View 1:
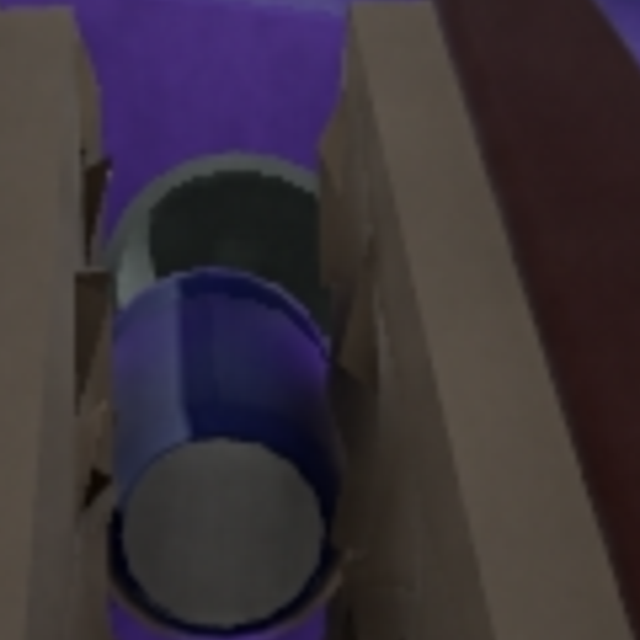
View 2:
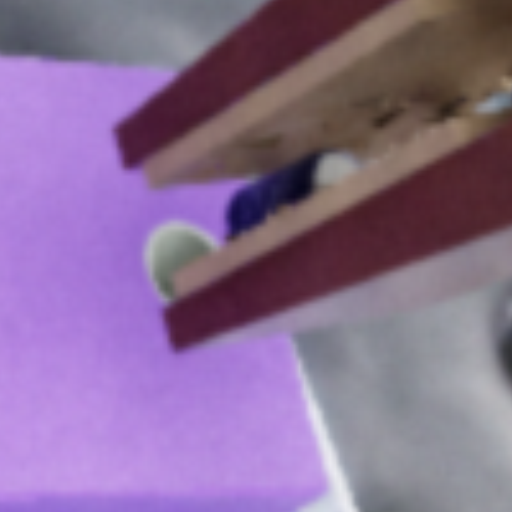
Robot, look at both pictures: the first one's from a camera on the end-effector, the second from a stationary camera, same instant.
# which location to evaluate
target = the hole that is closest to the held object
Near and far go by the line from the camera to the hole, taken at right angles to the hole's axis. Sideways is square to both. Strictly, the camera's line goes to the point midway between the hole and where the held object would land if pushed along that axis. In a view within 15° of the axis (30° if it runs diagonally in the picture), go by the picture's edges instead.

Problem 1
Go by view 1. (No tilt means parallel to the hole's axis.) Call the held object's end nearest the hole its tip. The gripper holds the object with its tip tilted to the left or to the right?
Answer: The tip is tilted to the left.
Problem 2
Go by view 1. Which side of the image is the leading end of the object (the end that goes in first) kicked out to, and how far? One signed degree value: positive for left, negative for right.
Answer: 8.7°
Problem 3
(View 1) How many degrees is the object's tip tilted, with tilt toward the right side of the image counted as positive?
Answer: -8.7°
